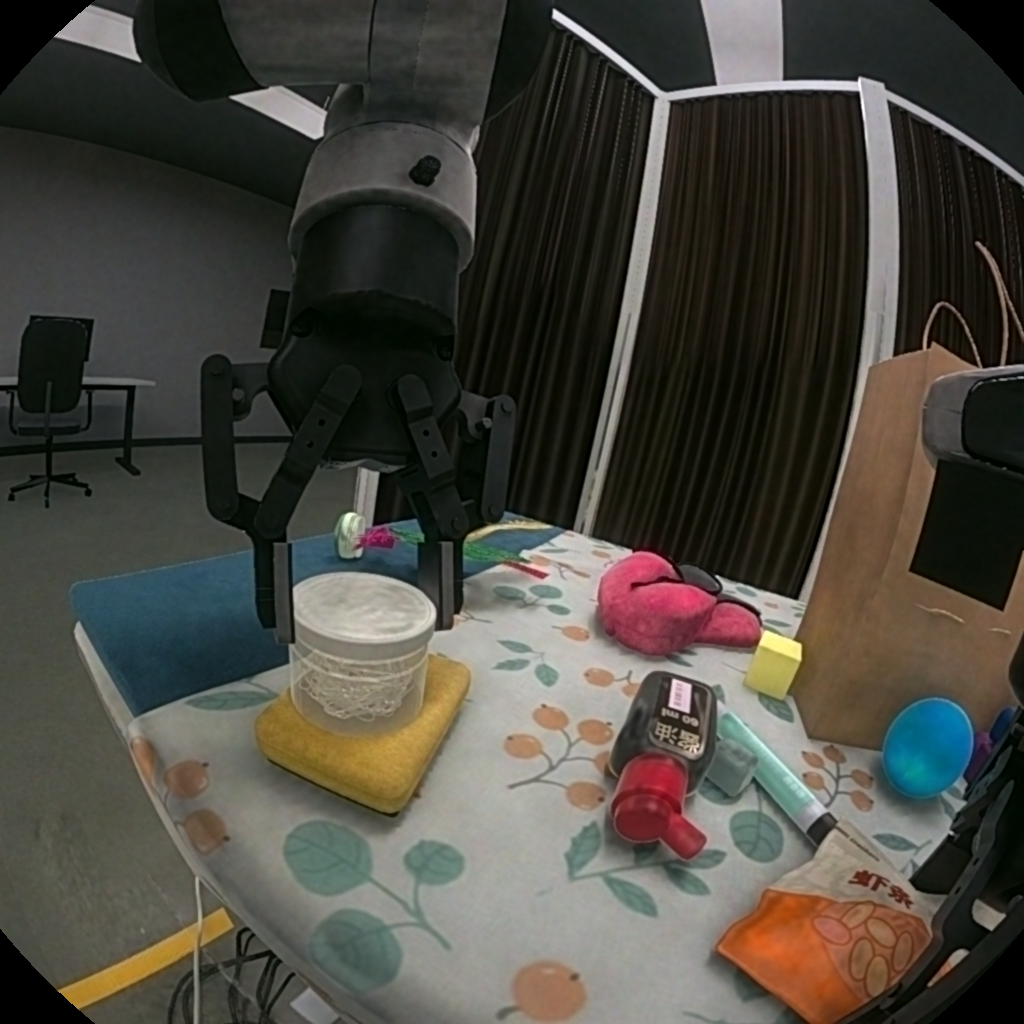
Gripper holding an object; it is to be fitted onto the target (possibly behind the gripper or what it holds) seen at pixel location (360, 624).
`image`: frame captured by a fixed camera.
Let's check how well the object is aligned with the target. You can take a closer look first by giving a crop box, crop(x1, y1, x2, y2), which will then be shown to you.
crop(260, 520, 500, 760)
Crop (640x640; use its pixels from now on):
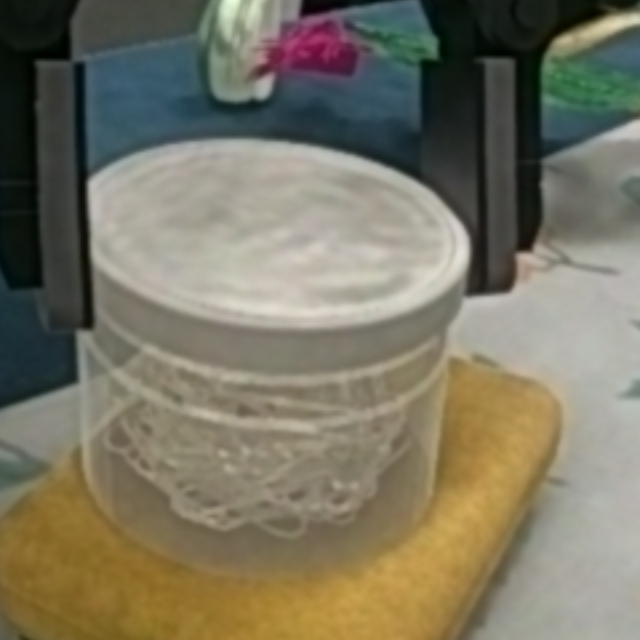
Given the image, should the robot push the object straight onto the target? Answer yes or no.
Yes. It's lined up and straight, so guide it straight on.
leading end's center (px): [268, 264]
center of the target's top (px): [267, 279]
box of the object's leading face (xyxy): [71, 179, 464, 376]
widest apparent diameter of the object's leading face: 394 px
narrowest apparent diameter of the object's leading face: 194 px
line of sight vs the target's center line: 60.6 degrees
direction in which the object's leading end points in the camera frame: [-0.19, 0.96, 0.22]
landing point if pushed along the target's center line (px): [267, 278]
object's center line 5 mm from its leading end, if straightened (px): [270, 235]
